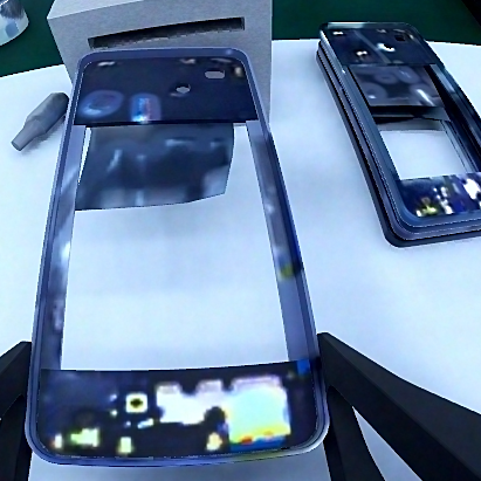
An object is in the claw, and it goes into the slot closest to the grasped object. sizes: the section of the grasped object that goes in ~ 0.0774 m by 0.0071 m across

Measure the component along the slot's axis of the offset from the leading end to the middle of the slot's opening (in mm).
17 mm
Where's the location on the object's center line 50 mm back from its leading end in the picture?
(166, 125)
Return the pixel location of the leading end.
(163, 53)
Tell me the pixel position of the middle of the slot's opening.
(165, 32)
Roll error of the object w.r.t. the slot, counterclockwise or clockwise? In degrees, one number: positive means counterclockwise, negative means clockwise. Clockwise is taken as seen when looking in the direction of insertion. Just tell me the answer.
-8
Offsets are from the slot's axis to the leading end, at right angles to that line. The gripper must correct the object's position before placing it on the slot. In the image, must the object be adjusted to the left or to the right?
To the right
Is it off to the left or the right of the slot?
left
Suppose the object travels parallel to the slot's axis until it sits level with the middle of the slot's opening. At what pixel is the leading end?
(162, 34)
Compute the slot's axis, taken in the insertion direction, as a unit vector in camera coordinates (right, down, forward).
[-0.03, -0.83, 0.55]
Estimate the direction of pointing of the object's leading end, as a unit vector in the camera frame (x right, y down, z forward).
[-0.04, -0.83, 0.56]
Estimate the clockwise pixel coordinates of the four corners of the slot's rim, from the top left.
(86, 38), (244, 16), (245, 30), (91, 51)
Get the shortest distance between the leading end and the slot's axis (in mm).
2 mm
